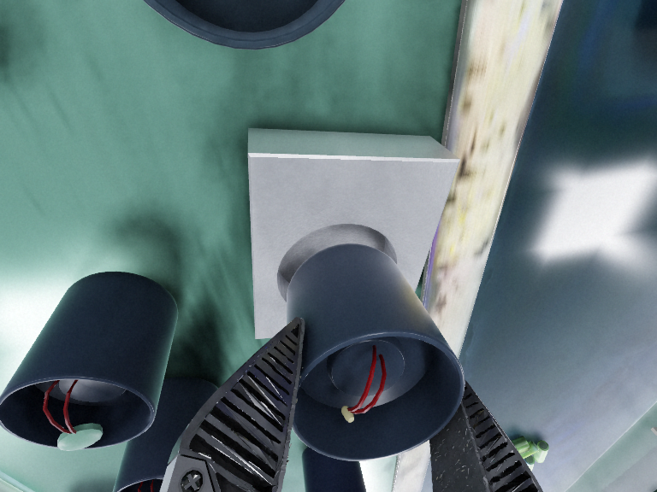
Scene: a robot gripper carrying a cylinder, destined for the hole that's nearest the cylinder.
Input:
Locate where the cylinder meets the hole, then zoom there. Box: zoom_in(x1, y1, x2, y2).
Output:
zoom_in(170, 130, 480, 440)
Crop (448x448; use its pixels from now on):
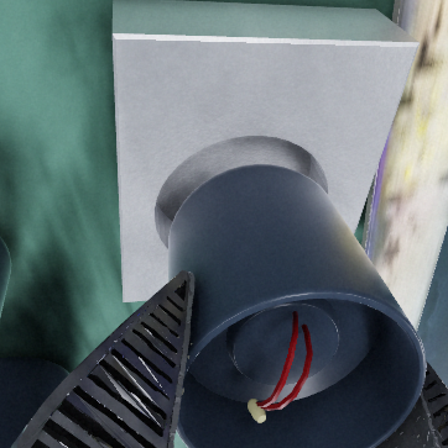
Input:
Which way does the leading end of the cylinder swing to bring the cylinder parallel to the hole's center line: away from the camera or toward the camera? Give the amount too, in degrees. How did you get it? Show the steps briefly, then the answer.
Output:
Leading end at x=254, y=238
50 mm back along its center line: x=284, y=338
If it were straight, that would be at x=293, y=361
The difference has a component of 20.3 px toward the camera
At about 1.94 px/mm, that's 20.3 / 1.94 = 10.5 mm
Its rear end leans asin(10.5 / 50) = 12° that way, so its leading end points away from the camera
Final answer: Toward, 12°
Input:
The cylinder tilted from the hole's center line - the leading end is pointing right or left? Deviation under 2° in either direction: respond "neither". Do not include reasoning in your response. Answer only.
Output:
neither
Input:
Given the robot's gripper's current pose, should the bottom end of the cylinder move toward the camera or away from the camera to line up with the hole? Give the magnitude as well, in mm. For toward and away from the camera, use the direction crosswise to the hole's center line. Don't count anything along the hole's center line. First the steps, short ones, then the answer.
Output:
Leading end at x=254, y=238, hole at x=243, y=210
Gap along the axis ≈ 9.5 mm
Pushed straight in, it lands at x=248, y=221
Its miss has a component of 12.3 px away from the camera
Scale that way ≈ 1.91 px/mm
Offset = 12.3 / 1.91 = 6.4 mm
Final answer: Toward, 6.4 mm
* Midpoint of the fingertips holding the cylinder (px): x=292, y=289
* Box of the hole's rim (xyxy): [154, 135, 328, 271]
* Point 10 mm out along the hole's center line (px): x=249, y=228
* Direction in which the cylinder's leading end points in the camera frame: [-0.12, -0.42, 0.90]
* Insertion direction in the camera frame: [-0.18, -0.59, 0.79]
